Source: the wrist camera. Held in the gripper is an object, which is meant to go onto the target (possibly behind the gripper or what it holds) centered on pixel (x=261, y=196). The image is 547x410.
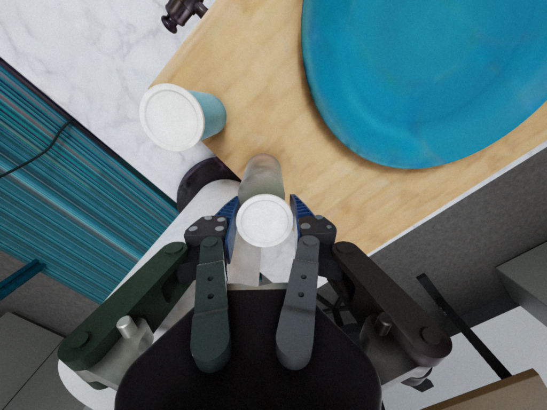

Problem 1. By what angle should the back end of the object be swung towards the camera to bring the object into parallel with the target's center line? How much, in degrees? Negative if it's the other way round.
-4

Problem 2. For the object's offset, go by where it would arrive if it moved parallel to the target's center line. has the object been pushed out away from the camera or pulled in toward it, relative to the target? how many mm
pushed out away from the camera, 10.0 mm

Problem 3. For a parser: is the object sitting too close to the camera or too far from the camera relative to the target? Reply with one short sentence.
It is too far from the camera.

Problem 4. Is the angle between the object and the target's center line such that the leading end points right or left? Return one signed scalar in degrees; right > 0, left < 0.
1

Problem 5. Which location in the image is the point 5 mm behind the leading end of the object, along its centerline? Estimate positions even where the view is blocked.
x=264, y=222

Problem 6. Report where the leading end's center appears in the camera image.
x=265, y=220

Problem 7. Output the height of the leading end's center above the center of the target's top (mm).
20.8 mm
